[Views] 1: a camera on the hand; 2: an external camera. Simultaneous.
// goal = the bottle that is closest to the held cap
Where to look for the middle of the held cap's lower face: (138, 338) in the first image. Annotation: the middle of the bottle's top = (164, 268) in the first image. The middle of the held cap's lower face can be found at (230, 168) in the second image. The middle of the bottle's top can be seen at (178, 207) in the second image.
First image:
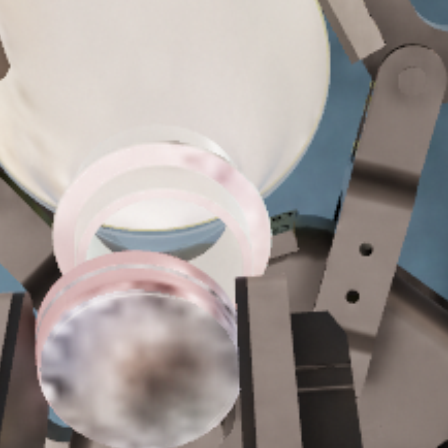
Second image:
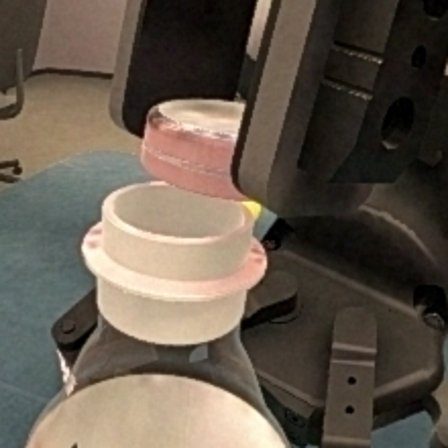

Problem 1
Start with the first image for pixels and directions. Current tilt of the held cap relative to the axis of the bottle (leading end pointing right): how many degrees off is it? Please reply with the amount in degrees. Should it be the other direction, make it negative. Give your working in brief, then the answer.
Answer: Leading end at (138, 338)
10 mm back along its center line: (135, 381)
If it were straight, that would be at (136, 381)
The difference has a component of 1.1 px left
At about 7.61 px/mm, that's 1.1 / 7.61 = 0.1 mm
Its back end leans asin(0.1 / 10) = 1° that way, so its leading end points right
=> 1

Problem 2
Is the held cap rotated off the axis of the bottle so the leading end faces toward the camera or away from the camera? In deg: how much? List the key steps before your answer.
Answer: If it were straight, the held cap would be seen about 35° from end-on
It's seen about 35° from end-on
Its back end leans 35 - 35 = 0°
=> 0 degrees

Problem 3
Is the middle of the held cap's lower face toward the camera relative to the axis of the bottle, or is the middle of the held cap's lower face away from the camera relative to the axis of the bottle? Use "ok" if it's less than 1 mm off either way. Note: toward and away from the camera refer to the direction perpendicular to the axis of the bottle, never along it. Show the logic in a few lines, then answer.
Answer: The first image: leading end at (138, 338), bottle at (164, 268)
The second image: leading end at (230, 168), bottle at (178, 207)
Let g be the gap along the axis, d the offset away from the first image's camera, and s the offset to the right in the first image
s ≈ -3.1 mm
In the first image it looks 9.6 mm out along the axis: 0.53 g + 0.85 d + 0.01 s = 9.6
In the second image it looks 7.0 mm out along the axis: 0.92 g + 0.18 d + 0.34 s = 7.0
Solving: g = 7.4 mm, d = 6.7 mm
=> away
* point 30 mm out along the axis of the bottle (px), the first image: (160, 398)
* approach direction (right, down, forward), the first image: [0.04, -0.59, 0.81]
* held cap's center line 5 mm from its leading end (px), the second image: (235, 138)
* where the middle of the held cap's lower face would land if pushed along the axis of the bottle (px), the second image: (224, 210)
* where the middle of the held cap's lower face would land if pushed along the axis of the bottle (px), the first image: (140, 308)

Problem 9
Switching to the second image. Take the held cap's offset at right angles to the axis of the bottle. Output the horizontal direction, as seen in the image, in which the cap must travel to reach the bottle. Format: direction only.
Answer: left

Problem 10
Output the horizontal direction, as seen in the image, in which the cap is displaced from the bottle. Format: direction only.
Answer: right
